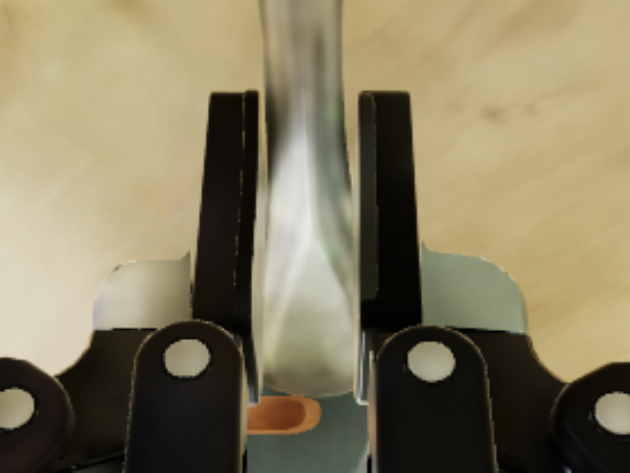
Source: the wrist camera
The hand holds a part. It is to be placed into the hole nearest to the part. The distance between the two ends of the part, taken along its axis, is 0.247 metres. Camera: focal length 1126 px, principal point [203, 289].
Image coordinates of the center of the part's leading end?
[317, 390]

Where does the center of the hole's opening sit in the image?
[234, 414]

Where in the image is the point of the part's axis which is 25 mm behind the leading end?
[314, 326]

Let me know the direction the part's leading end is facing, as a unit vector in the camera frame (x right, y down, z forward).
[0.11, 0.53, 0.84]

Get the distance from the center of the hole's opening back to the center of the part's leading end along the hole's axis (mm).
8.8

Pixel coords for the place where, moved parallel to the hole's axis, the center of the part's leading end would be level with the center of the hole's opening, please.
[318, 418]

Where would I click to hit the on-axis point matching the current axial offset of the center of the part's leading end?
[230, 386]

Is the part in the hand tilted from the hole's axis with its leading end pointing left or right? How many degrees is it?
1 deg right

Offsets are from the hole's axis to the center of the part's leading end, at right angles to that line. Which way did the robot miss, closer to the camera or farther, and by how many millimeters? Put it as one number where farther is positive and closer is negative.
-2.7 mm

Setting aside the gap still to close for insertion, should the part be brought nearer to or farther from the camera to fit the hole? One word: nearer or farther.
farther

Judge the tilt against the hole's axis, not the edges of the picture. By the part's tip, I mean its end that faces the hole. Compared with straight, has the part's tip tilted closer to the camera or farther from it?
Farther from the camera.

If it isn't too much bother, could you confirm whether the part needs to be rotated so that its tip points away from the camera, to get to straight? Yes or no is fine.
No

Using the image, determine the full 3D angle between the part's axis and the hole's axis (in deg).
14

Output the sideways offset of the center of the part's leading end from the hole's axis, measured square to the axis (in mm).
17.0
